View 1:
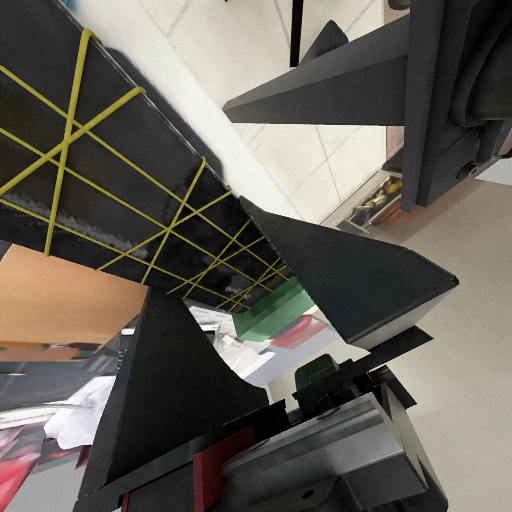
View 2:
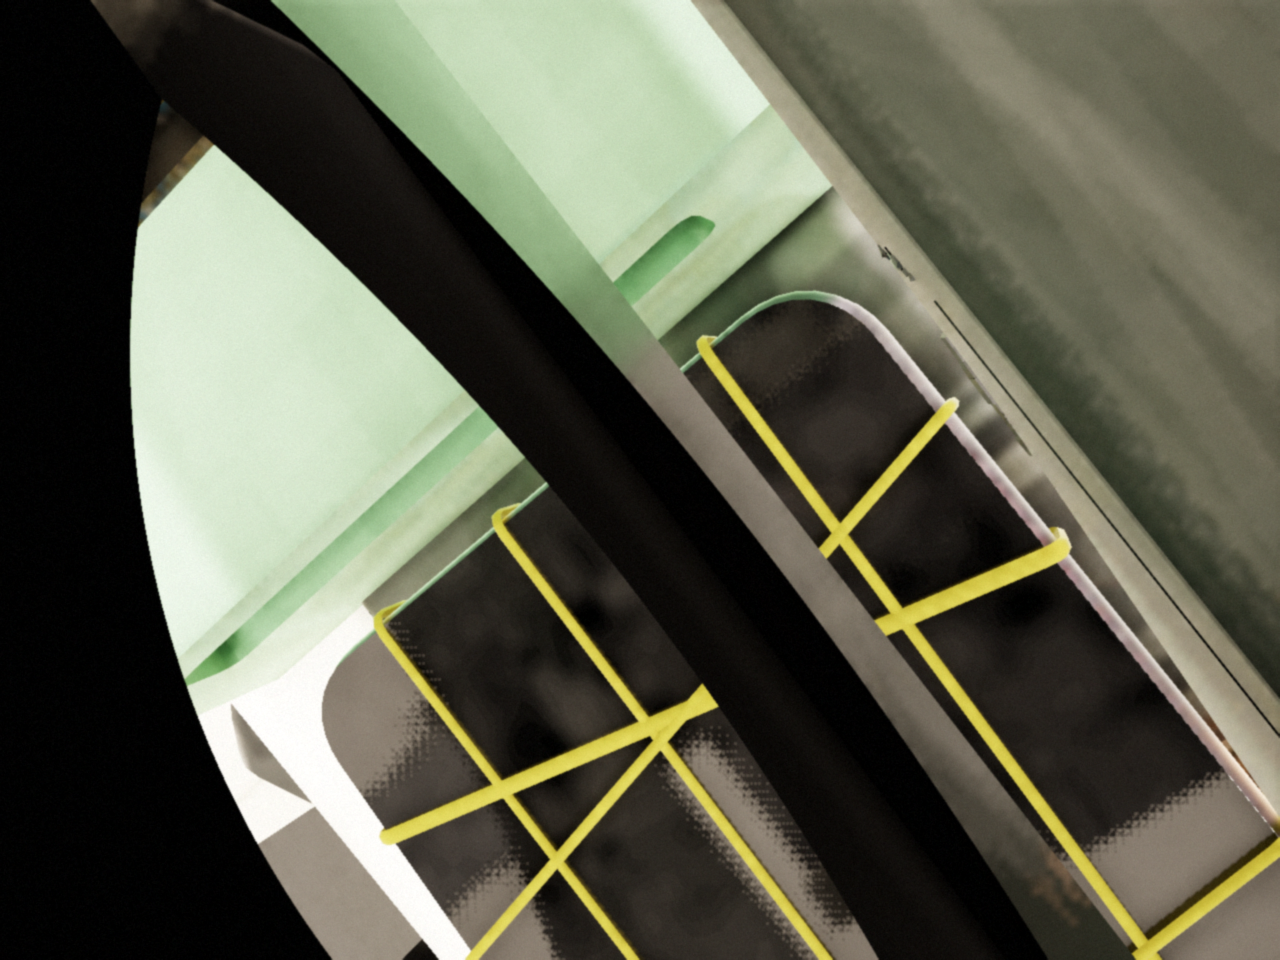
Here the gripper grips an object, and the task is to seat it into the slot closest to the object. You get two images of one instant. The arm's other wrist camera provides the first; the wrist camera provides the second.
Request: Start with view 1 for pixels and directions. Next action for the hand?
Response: Shift the object 4.9 mm up in the image and 6.4 mm toward the camera. Then push it straight in.
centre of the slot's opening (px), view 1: [279, 291]
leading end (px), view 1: [268, 290]
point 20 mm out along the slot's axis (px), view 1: [269, 284]
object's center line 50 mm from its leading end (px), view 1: [234, 270]
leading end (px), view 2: [533, 484]
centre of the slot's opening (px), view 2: [427, 473]
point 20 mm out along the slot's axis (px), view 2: [543, 627]
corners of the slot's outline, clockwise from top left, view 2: [167, 694], [689, 211], [721, 225], [235, 666]
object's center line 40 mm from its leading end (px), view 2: [769, 799]
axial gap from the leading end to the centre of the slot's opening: 7.6 mm
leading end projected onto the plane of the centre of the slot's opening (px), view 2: [490, 427]
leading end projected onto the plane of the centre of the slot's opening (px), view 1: [272, 293]
